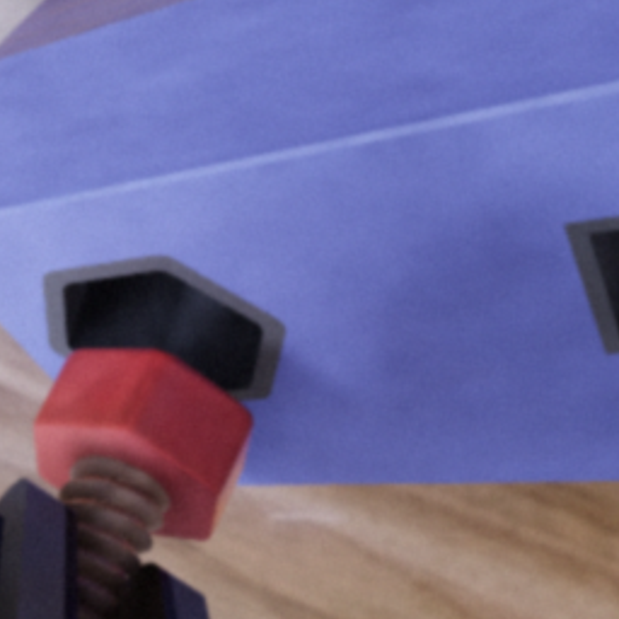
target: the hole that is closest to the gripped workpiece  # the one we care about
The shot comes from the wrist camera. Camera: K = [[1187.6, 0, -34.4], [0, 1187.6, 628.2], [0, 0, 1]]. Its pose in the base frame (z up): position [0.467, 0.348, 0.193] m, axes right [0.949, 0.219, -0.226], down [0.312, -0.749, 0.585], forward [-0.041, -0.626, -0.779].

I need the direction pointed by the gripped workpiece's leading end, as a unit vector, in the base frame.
[0.14, 0.58, -0.81]
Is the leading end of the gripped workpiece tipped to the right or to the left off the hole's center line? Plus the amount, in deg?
right, 8°
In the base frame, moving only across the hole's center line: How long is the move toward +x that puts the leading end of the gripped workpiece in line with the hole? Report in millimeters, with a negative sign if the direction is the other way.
-2.6
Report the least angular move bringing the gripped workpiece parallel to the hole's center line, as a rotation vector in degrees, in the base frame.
[0, 6, 5]
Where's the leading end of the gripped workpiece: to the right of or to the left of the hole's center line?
right
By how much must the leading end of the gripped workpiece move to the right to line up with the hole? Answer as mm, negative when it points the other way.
-2.6
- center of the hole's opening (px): [159, 338]
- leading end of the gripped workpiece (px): [163, 400]
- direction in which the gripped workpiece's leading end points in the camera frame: [0.44, -0.86, 0.26]
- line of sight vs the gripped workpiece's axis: 61°
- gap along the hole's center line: 7.7 mm
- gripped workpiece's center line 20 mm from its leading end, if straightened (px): [116, 553]
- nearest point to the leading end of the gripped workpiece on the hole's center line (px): [141, 393]
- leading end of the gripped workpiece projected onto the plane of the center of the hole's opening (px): [180, 344]
